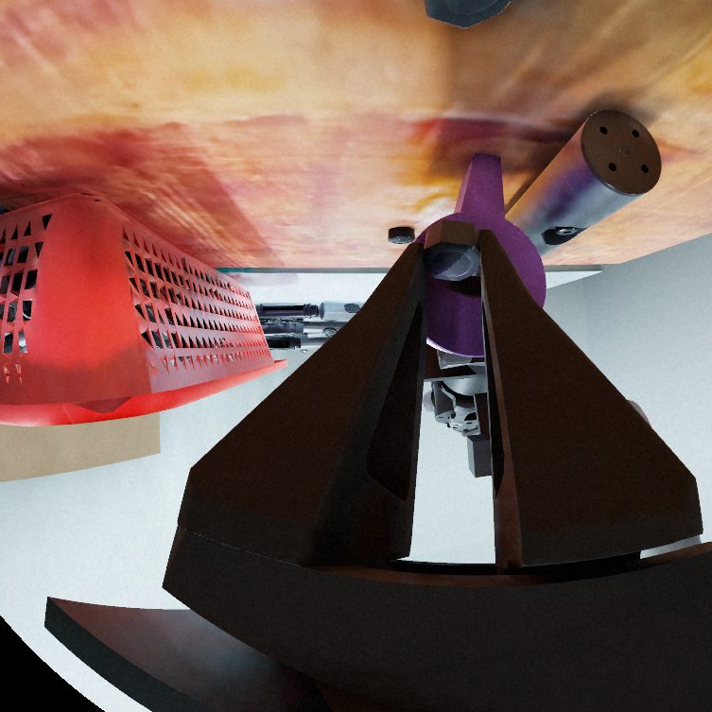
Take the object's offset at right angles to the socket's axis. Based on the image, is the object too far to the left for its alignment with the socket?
Yes
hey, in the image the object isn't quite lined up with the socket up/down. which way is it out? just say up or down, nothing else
up
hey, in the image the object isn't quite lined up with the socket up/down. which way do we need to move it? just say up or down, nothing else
down
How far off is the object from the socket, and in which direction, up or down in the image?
2.8 mm up
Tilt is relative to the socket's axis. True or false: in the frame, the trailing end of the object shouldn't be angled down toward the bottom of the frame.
False
